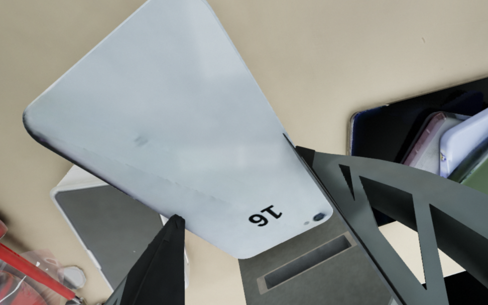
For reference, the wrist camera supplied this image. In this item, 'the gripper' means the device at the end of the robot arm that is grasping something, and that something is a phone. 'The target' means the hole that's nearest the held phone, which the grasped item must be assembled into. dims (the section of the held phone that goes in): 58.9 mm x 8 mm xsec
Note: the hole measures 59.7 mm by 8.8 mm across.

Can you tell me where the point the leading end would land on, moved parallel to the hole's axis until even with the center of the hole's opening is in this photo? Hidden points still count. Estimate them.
(304, 263)
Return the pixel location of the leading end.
(284, 234)
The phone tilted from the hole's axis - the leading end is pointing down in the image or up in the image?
up
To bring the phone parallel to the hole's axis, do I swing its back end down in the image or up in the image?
up
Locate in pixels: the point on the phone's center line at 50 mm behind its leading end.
(234, 187)
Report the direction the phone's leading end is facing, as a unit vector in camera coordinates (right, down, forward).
[0.51, 0.62, 0.59]
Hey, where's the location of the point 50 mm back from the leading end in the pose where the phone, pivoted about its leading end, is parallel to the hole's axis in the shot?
(243, 172)
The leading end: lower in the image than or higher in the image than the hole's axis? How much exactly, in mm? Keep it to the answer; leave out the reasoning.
lower, 1 mm
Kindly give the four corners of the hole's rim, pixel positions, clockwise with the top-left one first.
(263, 276), (343, 234), (352, 245), (267, 289)
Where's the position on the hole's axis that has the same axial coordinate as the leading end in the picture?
(286, 231)
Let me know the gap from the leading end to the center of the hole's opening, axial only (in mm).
36 mm
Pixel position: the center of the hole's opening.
(306, 261)
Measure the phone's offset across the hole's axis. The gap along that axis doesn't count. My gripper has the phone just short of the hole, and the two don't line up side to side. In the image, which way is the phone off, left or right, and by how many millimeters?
Left, 1 mm
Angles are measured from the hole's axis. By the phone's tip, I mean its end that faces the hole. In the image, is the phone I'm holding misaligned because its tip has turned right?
Yes
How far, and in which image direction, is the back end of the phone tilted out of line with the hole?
5° to the left
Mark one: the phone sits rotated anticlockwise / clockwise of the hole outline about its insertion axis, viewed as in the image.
clockwise
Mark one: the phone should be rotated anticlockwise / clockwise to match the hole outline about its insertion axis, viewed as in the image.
anticlockwise
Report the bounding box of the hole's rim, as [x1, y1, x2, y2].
[263, 234, 352, 289]
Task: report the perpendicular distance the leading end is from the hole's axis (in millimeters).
2 mm
